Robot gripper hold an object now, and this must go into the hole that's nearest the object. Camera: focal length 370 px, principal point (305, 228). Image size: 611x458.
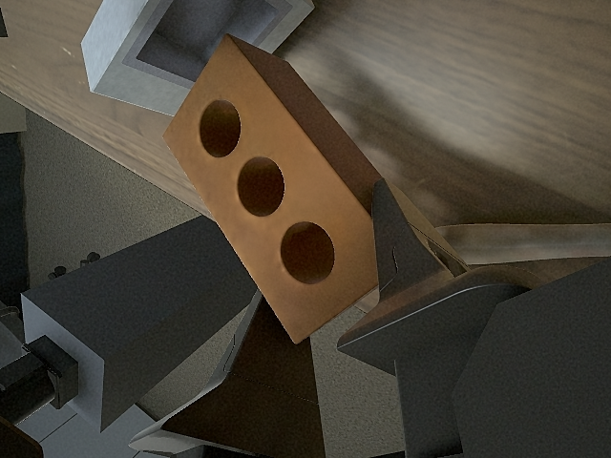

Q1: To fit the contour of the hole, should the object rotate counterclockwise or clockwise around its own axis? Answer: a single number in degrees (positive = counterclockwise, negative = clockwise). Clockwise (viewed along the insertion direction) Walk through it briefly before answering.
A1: Across its leading end, its midline runs from (196, 140) to (260, 47)
Matched to the hole, that would run from (197, 140) to (259, 47)
So it's rolled about 1° clockwise
=> 1
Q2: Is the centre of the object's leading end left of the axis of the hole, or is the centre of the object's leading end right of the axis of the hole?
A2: Left
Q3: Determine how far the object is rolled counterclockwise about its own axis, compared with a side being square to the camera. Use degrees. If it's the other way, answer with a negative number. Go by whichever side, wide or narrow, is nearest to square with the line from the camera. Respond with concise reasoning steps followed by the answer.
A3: Across its leading end, its midline runs from (196, 140) to (260, 47)
Square to the camera, that would run from (178, 133) to (274, 61)
So it's rolled about 27° counterclockwise
=> 27
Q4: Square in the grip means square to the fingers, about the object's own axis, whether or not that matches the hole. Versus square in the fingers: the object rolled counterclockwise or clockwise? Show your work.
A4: Across its leading end, its midline runs from (196, 140) to (260, 47)
Square in the fingers, that would run from (200, 141) to (256, 46)
So it's rolled about 5° clockwise
=> Clockwise
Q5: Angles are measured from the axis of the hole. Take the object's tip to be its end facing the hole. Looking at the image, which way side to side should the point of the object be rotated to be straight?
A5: Right
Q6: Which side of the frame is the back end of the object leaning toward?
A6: Right
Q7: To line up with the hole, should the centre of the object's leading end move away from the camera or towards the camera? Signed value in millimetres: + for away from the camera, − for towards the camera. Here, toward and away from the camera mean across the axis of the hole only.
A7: -4.8
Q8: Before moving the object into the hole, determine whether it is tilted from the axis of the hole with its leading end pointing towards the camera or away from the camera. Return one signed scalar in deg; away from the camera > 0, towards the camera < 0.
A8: -1
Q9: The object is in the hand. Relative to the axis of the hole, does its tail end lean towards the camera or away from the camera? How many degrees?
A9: Away, 1°
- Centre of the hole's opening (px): (208, 34)
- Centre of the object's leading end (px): (226, 97)
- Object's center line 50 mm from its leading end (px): (292, 188)
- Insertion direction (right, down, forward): [-0.33, -0.90, 0.30]
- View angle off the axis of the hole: 42°
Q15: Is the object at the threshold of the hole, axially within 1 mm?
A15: No
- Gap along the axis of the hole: 30.0 mm
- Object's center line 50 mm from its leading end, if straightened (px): (261, 202)
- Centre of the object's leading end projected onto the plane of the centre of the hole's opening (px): (208, 44)
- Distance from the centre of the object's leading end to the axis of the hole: 5.0 mm
